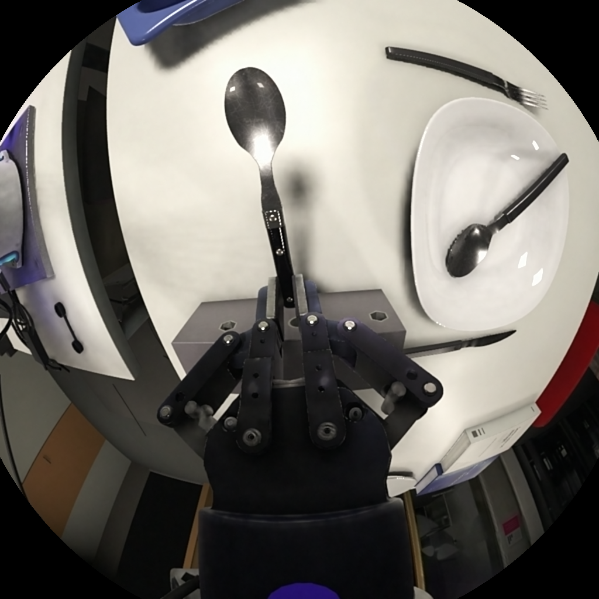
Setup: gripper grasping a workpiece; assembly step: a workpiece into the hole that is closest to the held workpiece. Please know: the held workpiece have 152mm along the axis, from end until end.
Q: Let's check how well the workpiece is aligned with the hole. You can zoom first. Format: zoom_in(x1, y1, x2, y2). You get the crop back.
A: zoom_in(230, 230, 360, 360)
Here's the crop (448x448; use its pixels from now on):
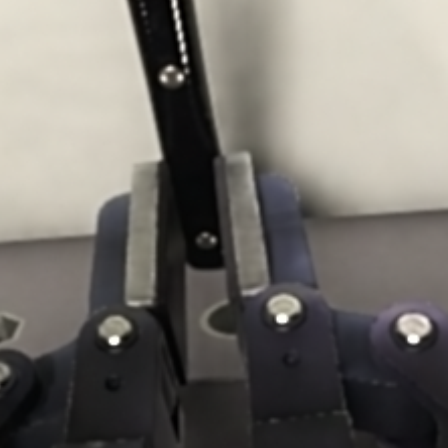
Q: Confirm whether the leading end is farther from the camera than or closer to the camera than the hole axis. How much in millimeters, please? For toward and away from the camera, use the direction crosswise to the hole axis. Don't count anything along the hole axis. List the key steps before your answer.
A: Leading end at (214, 266), hole at (247, 317)
Gap along the axis ≈ 11.6 mm
Pushed straight in, it lands at (220, 311)
Its miss has a component of 8.9 px farther from the camera
Scale that way ≈ 2.48 px/mm
Offset = 8.9 / 2.48 = 3.6 mm
Final answer: 3.6 mm farther
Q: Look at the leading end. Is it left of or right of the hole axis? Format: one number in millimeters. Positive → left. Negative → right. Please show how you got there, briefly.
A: Leading end at (214, 266), hole at (247, 317)
Gap along the axis ≈ 11.6 mm
Pushed straight in, it lands at (220, 311)
Its miss has a component of 25.6 px left
Scale that way ≈ 4.57 px/mm
Offset = 25.6 / 4.57 = 5.6 mm
Final answer: +5.6
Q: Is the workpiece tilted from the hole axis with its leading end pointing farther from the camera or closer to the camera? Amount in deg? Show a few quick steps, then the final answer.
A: If it were straight, the workpiece would be seen about 61° from end-on
It's seen about 42° from end-on
Its back end leans 61 - 42 = 19° closer to the camera, so its leading end points farther from the camera
Final answer: 19° farther
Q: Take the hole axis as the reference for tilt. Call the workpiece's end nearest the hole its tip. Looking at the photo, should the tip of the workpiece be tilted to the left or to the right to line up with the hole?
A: To the left.
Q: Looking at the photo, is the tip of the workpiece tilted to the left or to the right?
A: To the right.
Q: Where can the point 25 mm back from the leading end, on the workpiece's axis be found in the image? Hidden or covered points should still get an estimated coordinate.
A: (197, 180)
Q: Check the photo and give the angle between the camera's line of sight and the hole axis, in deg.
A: 57
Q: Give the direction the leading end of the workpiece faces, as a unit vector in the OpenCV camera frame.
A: [0.11, 0.68, 0.72]
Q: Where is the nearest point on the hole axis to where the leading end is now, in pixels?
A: (242, 271)
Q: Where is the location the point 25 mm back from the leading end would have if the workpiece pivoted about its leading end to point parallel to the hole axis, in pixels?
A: (200, 157)
